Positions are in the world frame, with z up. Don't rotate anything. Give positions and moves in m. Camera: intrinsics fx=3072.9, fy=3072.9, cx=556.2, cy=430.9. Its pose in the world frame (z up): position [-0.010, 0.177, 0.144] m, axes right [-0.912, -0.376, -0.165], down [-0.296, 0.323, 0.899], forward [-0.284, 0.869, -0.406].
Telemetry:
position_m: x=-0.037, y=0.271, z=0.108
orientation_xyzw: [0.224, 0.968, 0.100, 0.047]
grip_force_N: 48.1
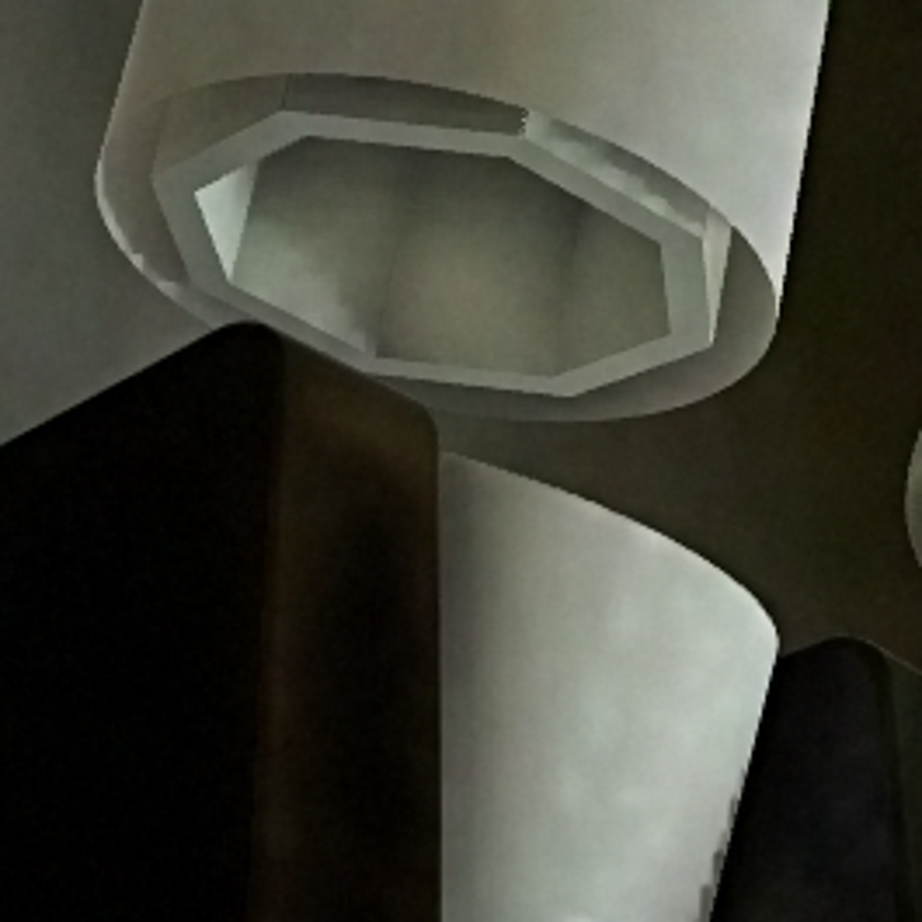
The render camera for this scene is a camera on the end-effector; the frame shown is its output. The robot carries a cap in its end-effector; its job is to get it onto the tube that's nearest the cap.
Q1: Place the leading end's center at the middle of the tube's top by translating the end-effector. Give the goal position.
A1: x=-0.033, y=0.266, z=0.100
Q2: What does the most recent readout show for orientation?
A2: [0.224, 0.968, 0.100, 0.047]
